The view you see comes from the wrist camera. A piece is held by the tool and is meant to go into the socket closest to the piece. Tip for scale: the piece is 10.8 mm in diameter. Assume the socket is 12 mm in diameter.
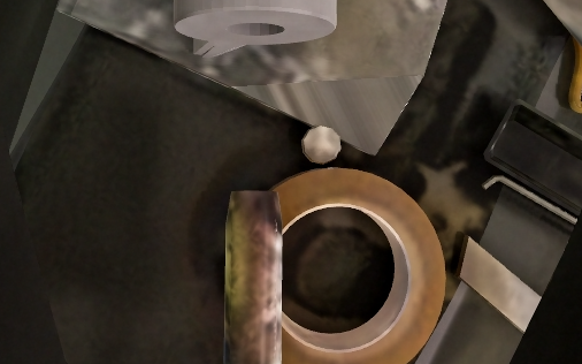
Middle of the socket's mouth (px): (255, 29)
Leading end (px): (254, 191)
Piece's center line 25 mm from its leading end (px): (252, 326)
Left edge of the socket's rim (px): (225, 29)
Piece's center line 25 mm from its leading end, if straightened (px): (254, 324)
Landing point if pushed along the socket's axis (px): (254, 26)
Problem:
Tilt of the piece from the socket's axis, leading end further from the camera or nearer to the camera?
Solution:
Further
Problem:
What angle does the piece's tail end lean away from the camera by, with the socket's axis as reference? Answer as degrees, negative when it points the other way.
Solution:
-5.2
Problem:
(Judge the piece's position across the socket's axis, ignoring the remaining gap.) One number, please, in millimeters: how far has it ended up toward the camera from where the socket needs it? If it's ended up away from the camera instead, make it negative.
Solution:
+3 mm
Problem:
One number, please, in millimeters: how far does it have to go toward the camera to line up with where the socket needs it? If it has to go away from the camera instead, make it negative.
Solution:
-3 mm
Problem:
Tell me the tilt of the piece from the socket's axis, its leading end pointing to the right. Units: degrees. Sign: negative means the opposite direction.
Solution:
0.6
